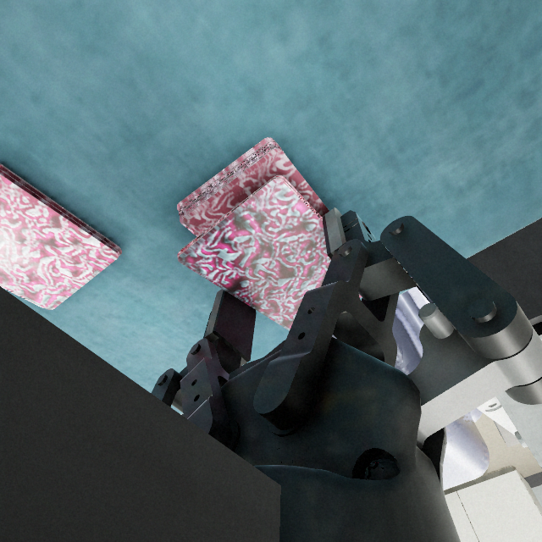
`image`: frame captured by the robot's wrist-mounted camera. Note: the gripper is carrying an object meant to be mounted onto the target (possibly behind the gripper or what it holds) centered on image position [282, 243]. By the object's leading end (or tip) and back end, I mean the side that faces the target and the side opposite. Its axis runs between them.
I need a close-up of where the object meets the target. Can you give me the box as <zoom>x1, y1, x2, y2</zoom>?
<zoom>40, 80, 330, 370</zoom>
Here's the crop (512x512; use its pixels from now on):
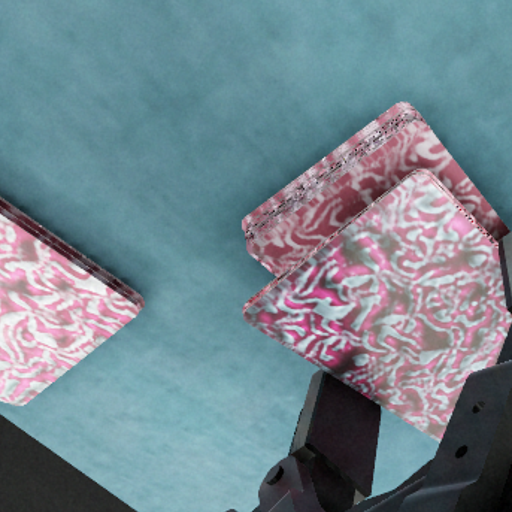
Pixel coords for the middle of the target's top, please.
[427, 288]
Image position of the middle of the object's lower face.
[438, 333]
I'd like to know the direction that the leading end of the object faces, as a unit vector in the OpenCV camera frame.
[-0.15, -0.71, 0.69]
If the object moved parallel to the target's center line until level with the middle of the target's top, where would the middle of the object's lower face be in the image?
[426, 286]
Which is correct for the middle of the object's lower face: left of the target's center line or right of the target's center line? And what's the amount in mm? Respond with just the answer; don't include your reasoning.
0.2 mm left
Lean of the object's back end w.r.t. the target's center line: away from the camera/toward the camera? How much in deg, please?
3 degrees away
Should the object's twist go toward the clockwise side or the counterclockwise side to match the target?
clockwise
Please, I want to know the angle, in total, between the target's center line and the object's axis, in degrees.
3
